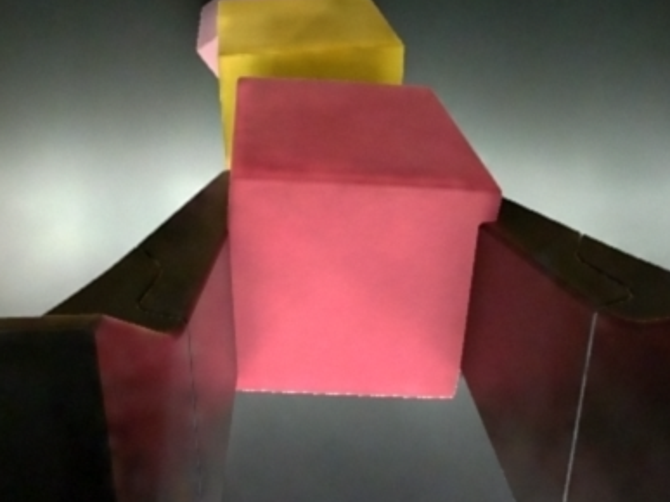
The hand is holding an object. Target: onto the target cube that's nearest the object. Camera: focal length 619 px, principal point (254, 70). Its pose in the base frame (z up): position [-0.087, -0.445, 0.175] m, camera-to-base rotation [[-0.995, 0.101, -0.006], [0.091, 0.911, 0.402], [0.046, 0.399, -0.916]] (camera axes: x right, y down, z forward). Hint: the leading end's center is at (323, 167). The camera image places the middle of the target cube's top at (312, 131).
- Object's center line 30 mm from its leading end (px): (345, 274)
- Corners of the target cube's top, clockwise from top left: (216, 54), (406, 42), (397, 199), (228, 211)
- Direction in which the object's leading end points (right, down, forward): [0.00, -0.36, 0.93]
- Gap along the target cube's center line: 6.3 mm
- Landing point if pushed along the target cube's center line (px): (318, 150)
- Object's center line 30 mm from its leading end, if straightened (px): (354, 280)
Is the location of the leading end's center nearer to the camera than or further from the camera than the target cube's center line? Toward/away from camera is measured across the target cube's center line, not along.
Further
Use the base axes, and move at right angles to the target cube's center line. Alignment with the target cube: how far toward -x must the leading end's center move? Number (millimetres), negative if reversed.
-1.0
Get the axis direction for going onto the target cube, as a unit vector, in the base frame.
[0.00, 0.00, -1.00]
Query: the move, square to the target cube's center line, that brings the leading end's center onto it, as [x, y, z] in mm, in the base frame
[1.0, -4.4, 0.0]
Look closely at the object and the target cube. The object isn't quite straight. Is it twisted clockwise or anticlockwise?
clockwise
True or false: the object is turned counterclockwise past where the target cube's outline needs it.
False
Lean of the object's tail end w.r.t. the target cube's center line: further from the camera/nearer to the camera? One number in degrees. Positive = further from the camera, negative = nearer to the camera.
-2.8
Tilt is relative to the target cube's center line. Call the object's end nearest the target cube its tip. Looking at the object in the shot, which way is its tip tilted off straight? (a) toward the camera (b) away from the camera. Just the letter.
b
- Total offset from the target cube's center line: 4.5 mm
